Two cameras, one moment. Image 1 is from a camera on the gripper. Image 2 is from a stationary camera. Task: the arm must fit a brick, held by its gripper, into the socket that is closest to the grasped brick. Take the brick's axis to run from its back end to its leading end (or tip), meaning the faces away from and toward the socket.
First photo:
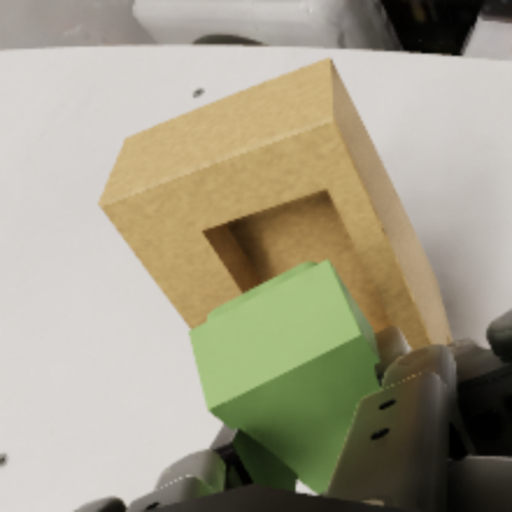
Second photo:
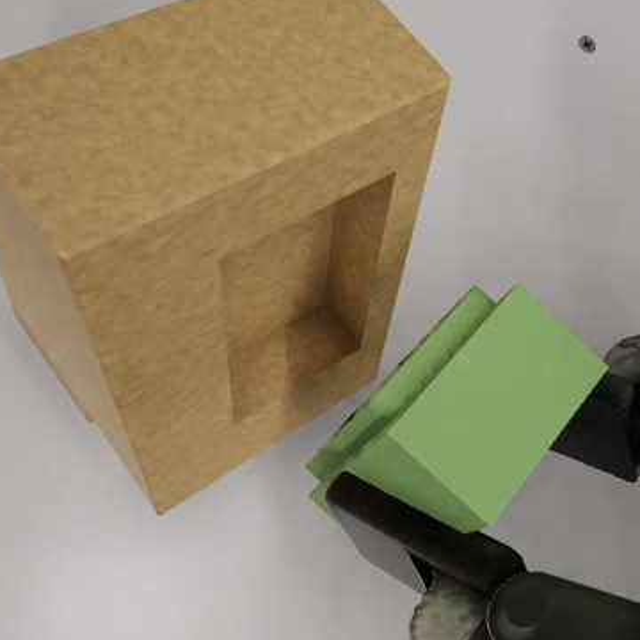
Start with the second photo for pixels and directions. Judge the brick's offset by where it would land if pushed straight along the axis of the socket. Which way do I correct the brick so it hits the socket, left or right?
left
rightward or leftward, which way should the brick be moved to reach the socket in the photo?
leftward
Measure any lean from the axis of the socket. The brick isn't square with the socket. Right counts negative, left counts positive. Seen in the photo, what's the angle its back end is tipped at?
-9.3°
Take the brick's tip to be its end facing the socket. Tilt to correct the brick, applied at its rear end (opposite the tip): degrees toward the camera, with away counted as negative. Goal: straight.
16.2°
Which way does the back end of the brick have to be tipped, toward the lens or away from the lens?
Toward the lens
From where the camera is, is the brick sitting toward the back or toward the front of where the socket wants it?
front
